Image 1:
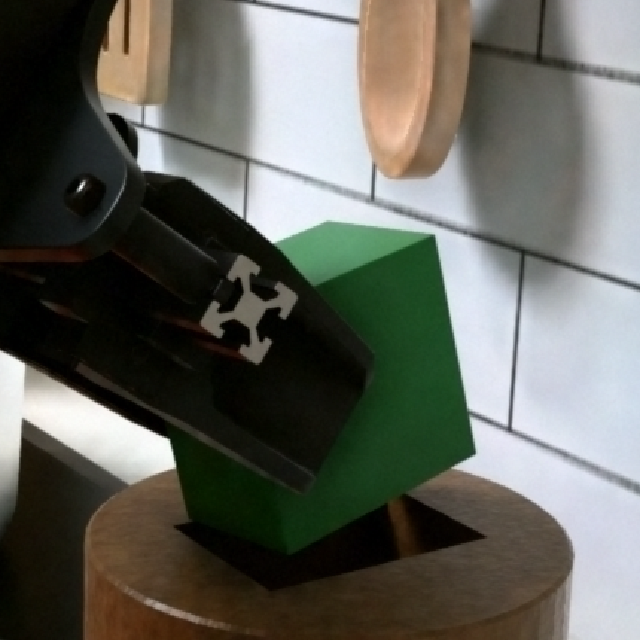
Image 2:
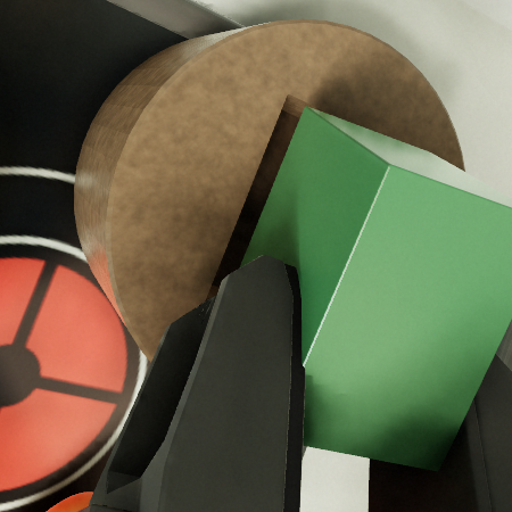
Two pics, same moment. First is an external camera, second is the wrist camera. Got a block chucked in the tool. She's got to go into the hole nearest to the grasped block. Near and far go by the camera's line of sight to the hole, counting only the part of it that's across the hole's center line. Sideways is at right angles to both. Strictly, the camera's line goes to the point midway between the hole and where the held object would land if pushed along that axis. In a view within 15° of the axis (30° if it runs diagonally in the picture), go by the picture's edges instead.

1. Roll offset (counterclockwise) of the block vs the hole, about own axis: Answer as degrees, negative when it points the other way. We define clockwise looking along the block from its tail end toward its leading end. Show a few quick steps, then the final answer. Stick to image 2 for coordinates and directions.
Across its leading end, its midline runs from (289, 321) to (370, 129)
Matched to the hole, that would run from (282, 319) to (377, 132)
So it's rolled about 4° counterclockwise
Answer: 4

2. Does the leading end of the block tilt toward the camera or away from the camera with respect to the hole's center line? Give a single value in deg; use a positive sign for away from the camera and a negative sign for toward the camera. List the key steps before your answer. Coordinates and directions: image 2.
Leading end at (328, 227)
30 mm back along its center line: (395, 306)
If it were straight, that would be at (431, 270)
The difference has a component of 16.6 px toward the camera
At about 5.75 px/mm, that's 16.6 / 5.75 = 2.9 mm
Its tail end leans asin(2.9 / 30) = 6° that way, so its leading end points away from the camera
Answer: 6

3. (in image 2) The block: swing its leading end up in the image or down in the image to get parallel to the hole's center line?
Down
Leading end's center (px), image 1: (333, 487)
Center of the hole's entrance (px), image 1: (330, 531)
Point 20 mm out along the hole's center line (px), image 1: (335, 410)
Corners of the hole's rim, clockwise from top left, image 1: (171, 526), (381, 481), (488, 537), (270, 591)
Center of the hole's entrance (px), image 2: (310, 222)
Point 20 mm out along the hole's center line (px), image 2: (366, 245)
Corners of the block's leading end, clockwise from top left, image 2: (304, 105), (431, 152), (350, 337), (223, 304)
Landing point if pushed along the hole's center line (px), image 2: (310, 220)
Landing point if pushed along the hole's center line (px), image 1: (331, 531)
